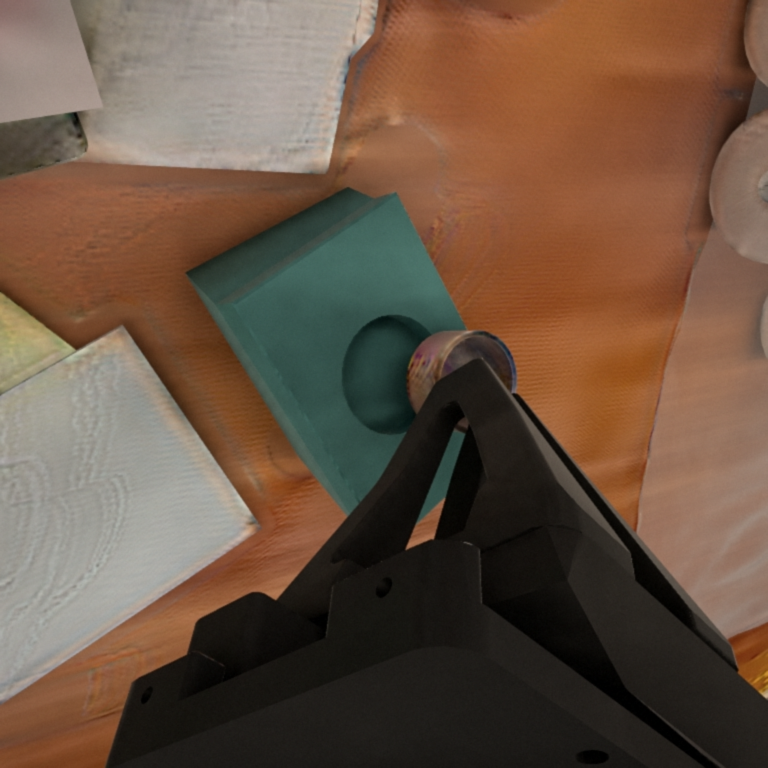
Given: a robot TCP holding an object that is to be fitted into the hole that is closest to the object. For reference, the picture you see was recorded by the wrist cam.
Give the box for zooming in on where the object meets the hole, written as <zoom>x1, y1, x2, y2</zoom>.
<zoom>290, 200, 630, 540</zoom>
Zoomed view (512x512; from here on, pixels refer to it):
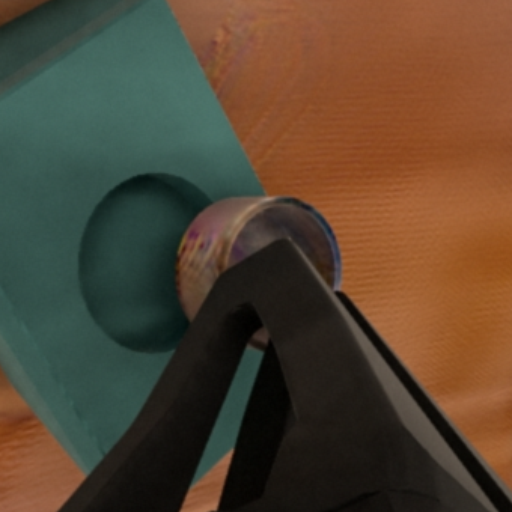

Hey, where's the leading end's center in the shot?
[237, 271]

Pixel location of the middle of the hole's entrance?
[157, 263]

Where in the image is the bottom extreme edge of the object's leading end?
[232, 346]

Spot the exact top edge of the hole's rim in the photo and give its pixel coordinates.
[164, 172]

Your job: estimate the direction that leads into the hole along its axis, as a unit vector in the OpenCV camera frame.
[-0.52, -0.05, 0.85]

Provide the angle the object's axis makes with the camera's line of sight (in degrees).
36.8°

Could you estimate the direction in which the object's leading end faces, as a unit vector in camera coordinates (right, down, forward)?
[-0.53, -0.05, 0.85]

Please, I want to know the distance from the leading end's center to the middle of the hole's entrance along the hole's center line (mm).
5.5 mm

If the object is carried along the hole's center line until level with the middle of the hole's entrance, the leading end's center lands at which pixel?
[219, 270]

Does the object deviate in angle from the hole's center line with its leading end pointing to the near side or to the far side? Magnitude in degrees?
near side, 0.2°

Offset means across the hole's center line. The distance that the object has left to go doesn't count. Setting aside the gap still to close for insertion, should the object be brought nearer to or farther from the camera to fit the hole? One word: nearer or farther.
nearer

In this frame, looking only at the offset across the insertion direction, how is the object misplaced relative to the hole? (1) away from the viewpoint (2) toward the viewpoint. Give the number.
1

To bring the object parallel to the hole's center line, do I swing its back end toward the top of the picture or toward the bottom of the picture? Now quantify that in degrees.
down, 0.2°

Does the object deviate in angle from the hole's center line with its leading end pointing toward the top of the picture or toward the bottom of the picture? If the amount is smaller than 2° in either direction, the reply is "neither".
neither

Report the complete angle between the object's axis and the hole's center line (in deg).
0.2°
